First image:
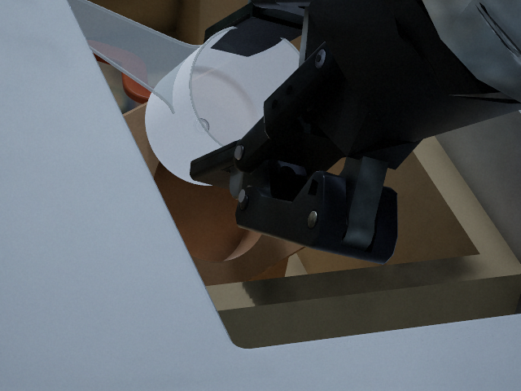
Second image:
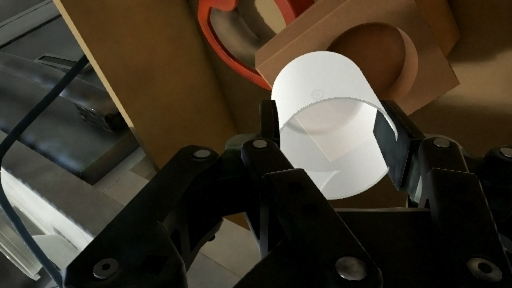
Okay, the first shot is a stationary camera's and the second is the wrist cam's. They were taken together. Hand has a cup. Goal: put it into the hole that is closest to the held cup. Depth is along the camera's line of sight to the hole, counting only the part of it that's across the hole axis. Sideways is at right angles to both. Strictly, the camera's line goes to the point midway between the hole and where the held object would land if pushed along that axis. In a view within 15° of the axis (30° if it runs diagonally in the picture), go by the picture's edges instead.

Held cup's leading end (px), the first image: [200, 126]
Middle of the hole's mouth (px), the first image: [211, 197]
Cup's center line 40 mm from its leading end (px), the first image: [244, 98]
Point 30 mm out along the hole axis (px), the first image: [250, 180]
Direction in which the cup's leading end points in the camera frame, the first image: [-0.40, 0.21, 0.89]
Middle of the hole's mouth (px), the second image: [367, 72]
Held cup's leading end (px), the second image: [317, 93]
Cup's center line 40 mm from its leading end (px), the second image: [331, 140]
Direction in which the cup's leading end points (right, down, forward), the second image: [0.00, -0.57, 0.82]
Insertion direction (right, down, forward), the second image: [-0.01, -0.50, 0.86]
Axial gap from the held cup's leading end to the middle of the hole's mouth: 3.9 mm
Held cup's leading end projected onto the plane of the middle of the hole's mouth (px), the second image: [316, 90]
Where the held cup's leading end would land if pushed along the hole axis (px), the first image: [196, 129]
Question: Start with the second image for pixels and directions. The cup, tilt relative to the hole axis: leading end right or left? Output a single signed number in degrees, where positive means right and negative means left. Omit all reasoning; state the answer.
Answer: 3
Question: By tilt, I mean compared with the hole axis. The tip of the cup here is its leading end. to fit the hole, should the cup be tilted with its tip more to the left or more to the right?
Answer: left
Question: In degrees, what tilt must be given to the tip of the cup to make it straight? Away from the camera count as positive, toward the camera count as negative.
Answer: +3°
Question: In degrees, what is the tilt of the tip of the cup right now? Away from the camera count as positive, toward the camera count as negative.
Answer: -3°
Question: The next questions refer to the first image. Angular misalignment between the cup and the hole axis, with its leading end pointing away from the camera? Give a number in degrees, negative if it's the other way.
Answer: 3
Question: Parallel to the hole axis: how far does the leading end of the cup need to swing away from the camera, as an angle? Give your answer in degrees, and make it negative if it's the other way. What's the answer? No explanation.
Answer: -3
